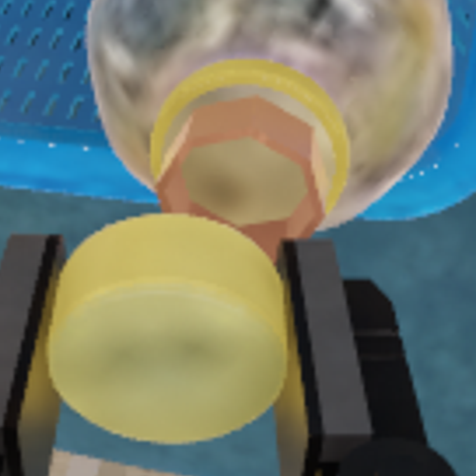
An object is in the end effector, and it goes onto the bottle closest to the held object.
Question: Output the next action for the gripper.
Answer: Swing the object's tail end 8 degrees left and 4 degrees toward the camera, pivoting on its leading end. Shift the object 6.0 mm right and 6.7 mm toward the camera. Then guide it straight on.
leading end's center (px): [171, 295]
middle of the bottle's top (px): [239, 202]
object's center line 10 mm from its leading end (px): [167, 352]
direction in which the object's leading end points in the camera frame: [0.07, -0.59, 0.80]
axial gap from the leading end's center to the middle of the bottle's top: 15.2 mm
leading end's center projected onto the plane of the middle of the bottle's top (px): [189, 231]
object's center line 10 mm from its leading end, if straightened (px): [157, 345]
